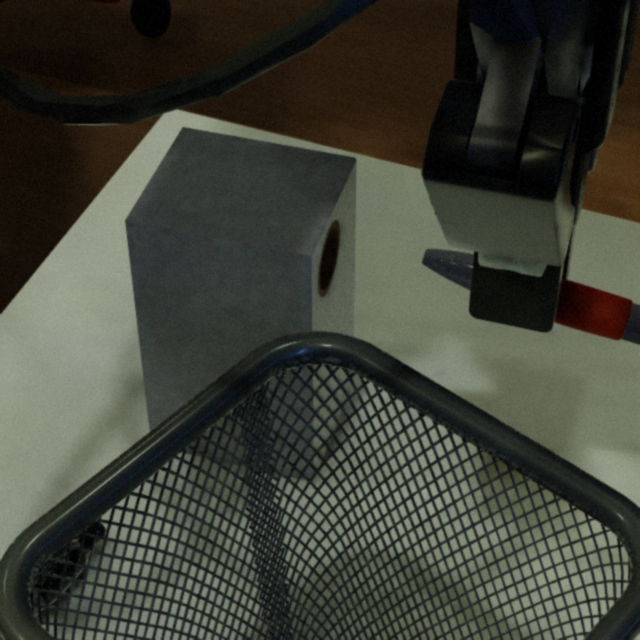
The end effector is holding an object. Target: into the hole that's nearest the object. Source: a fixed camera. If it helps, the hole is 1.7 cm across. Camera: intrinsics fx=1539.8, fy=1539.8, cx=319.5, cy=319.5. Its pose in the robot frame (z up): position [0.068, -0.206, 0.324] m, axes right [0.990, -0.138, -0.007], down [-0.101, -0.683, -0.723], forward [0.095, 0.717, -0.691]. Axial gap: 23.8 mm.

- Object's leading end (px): (424, 256)
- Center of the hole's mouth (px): (329, 258)
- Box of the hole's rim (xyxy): [319, 227, 338, 290]
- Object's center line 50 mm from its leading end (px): (609, 314)
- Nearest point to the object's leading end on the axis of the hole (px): (417, 275)
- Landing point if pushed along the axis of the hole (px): (336, 239)
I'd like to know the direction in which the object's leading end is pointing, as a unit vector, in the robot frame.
[-0.90, 0.42, 0.15]
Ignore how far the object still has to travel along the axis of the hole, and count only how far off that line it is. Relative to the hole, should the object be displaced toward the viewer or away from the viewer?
Toward the viewer
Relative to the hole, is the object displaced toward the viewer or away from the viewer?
Away from the viewer
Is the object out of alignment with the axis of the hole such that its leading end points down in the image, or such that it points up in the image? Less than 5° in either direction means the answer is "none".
Up
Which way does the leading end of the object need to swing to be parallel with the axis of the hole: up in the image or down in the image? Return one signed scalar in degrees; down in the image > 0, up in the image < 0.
6.8
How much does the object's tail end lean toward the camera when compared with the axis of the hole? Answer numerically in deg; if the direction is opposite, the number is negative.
-5.7
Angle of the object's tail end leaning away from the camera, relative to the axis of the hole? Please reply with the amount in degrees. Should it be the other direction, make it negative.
5.7
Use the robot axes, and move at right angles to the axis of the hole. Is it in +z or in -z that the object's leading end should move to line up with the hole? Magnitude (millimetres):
-z, 1 mm
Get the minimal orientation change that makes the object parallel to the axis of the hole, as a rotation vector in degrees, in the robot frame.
[-4, -8, 0]
